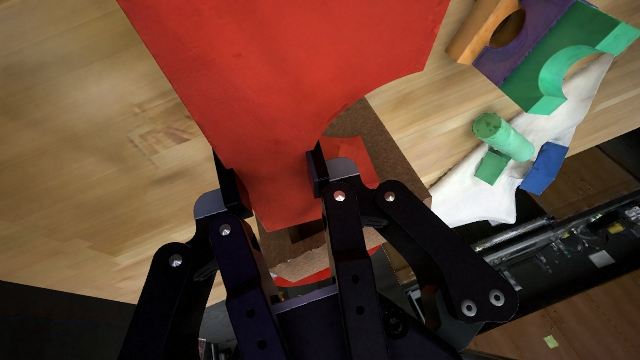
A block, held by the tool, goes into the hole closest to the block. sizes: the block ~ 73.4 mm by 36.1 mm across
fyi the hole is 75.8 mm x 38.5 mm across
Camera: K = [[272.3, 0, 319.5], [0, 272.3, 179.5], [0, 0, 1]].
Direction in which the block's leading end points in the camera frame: [0.02, 0.46, 0.89]
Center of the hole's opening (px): [330, 200]
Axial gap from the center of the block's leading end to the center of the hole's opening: 13 mm
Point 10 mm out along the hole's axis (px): [327, 195]
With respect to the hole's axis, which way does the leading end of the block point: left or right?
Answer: Left
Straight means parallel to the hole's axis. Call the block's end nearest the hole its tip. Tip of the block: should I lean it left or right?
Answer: Right.
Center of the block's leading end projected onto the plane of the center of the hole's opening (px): [319, 203]
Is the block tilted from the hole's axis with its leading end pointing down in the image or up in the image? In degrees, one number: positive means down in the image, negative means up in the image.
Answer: -3
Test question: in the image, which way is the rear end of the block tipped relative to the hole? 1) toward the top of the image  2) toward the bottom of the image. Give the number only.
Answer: 2
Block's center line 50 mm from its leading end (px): [310, 157]
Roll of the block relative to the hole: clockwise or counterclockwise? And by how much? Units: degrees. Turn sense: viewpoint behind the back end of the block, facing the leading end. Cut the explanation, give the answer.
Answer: Clockwise, 4°
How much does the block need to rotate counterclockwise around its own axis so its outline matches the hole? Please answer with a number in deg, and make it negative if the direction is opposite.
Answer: 4
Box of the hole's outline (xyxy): [279, 160, 389, 244]
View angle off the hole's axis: 29°
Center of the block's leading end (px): [313, 195]
